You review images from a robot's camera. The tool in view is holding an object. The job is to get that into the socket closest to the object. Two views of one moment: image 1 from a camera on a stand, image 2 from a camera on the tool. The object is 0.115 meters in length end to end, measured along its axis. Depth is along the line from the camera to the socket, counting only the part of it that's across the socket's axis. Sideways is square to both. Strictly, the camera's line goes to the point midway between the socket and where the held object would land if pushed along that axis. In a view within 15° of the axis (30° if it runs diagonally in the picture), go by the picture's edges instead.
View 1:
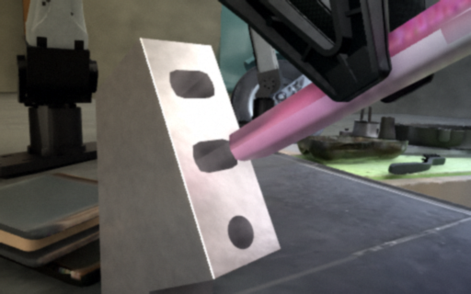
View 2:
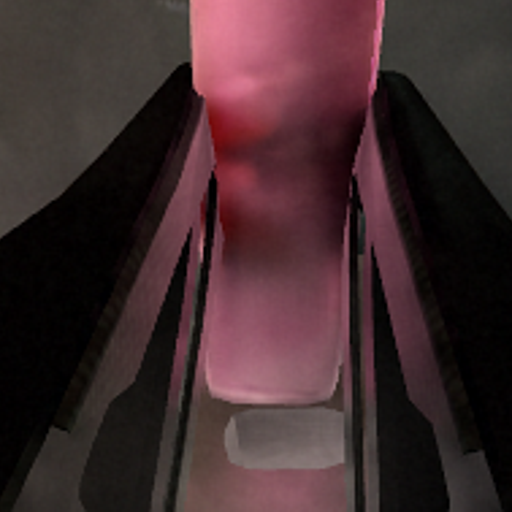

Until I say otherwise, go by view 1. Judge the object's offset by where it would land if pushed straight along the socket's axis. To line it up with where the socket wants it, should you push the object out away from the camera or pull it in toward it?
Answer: Pull in
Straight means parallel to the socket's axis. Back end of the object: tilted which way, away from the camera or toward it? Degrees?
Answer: Toward the camera, 4°
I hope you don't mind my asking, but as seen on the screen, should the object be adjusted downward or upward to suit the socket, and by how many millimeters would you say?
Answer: Upward, 2.9 mm
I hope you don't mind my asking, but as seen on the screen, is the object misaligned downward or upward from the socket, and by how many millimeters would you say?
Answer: Downward, 2.9 mm
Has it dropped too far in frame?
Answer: Yes
